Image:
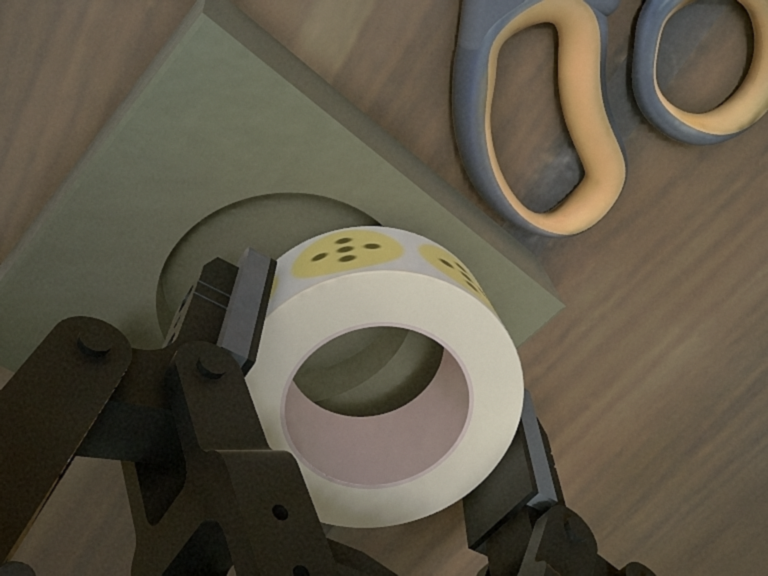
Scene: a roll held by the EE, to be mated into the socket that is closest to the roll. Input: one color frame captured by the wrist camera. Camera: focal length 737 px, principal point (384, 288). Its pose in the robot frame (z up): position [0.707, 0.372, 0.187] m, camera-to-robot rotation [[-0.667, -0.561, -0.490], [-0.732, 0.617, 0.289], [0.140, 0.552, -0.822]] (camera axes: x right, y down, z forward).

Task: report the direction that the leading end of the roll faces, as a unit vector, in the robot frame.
[-0.15, 0.11, -0.98]
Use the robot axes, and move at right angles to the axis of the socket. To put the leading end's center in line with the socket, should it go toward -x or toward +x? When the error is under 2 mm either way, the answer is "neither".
+x
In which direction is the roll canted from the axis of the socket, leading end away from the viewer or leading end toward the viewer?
away
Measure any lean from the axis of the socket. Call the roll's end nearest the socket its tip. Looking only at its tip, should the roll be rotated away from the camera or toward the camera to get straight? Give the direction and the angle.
Toward the camera, 10.5°
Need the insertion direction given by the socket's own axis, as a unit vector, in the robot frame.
[0.00, 0.00, -1.00]
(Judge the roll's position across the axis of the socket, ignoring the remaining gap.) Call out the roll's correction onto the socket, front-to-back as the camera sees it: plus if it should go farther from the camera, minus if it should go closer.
-2.1 mm
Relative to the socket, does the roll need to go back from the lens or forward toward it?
Forward toward the lens, 2.1 mm.
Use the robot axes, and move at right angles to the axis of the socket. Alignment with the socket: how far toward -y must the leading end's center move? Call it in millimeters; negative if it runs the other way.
-12.5
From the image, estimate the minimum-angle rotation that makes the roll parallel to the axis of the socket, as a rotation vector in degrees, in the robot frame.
[-6, -8, 0]
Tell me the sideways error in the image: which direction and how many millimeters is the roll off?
Right, 17.7 mm
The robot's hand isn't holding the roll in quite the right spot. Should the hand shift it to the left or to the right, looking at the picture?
It should shift it to the left.
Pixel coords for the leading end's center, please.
(365, 348)
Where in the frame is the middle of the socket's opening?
(289, 308)
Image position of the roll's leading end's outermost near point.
(352, 226)
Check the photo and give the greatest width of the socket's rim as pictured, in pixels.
260
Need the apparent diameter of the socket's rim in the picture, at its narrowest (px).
211
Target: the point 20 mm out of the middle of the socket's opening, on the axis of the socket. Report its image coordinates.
(292, 356)
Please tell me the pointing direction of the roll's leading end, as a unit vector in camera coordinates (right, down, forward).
[-0.12, -0.39, 0.91]
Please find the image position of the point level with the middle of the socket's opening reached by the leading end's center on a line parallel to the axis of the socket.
(357, 306)
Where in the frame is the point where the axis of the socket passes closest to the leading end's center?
(292, 351)
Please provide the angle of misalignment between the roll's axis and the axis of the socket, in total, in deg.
10.5
